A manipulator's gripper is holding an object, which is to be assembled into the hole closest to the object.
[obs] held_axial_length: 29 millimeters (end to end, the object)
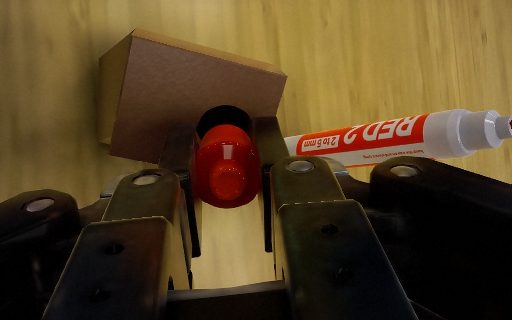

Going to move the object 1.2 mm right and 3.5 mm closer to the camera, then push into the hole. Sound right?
No. Tilt the object's back end 4.1° right and 4.4° farther from the camera, pivoting on its leading end. Then make that move, and guide it straight in.
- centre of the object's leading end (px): [226, 149]
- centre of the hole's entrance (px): [225, 133]
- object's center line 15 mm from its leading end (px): [226, 165]
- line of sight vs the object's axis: 17.0°
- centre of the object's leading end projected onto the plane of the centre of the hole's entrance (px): [225, 145]
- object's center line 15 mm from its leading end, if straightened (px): [231, 168]
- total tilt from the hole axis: 6.0°
